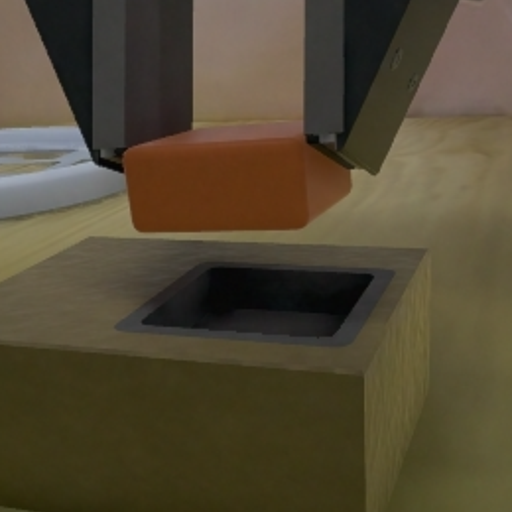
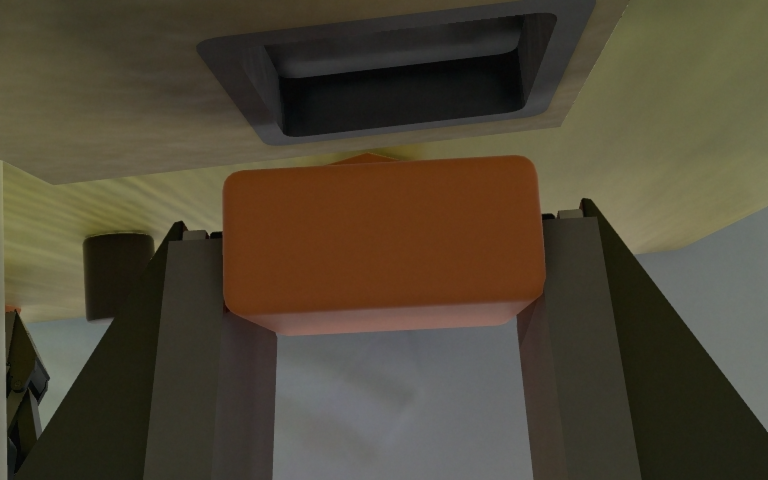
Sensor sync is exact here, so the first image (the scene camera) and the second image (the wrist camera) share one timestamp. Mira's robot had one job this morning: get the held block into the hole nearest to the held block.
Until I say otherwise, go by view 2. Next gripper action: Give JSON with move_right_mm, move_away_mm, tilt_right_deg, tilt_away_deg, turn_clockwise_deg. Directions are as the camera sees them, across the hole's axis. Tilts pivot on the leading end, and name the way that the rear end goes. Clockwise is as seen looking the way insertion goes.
{"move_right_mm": 3.4, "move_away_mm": 3.7, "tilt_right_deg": 3, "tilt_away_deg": 2, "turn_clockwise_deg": -1}
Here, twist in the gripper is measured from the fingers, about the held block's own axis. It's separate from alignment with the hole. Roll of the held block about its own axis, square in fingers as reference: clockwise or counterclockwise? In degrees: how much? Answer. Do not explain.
Clockwise, 1.3°
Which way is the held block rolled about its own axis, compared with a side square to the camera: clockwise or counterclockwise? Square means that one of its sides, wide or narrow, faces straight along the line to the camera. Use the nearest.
Counterclockwise
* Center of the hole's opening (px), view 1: [263, 297]
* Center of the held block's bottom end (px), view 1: [248, 214]
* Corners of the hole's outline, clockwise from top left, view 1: [135, 324], [211, 266], [376, 273], [332, 338]
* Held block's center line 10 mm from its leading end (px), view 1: [242, 157]
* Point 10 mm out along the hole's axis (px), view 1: [260, 243]
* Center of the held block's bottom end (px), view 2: [383, 194]
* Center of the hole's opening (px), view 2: [400, 85]
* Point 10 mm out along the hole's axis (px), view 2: [409, 165]
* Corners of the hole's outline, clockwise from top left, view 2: [231, 49], [560, 9], [523, 111], [286, 138]
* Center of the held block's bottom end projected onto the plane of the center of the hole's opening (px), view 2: [371, 77]
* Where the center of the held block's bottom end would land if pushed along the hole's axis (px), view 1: [253, 290]
